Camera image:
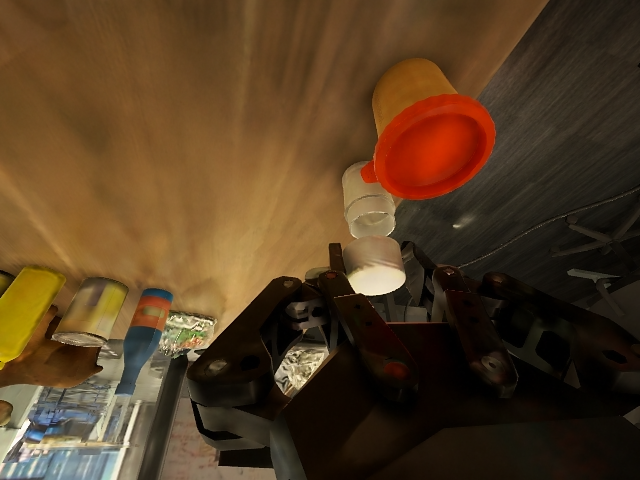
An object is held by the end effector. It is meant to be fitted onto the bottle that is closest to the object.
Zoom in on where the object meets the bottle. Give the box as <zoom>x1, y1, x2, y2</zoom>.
<zoom>310, 200, 430, 320</zoom>
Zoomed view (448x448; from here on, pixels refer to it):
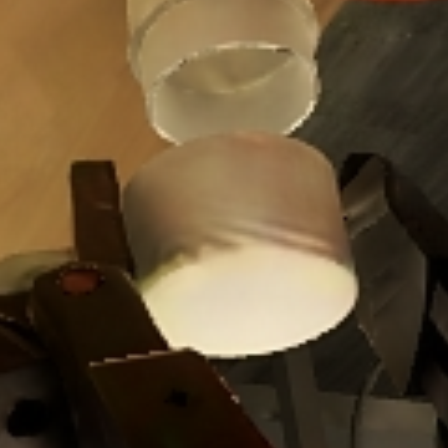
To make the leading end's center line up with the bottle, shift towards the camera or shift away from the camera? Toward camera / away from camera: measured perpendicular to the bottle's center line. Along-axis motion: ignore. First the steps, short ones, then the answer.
Leading end at (227, 196), bottle at (232, 101)
Gap along the axis ≈ 22.1 mm
Pushed straight on, it lands at (210, 87)
Its miss has a component of 18.2 px towards the camera
Scale that way ≈ 3.71 px/mm
Offset = 18.2 / 3.71 = 4.9 mm
Final answer: Away
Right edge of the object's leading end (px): (336, 179)
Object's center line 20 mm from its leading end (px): (245, 311)
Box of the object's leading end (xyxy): [121, 130, 334, 251]
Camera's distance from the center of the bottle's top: 18.3 cm
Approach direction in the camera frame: [-0.02, -0.80, 0.60]
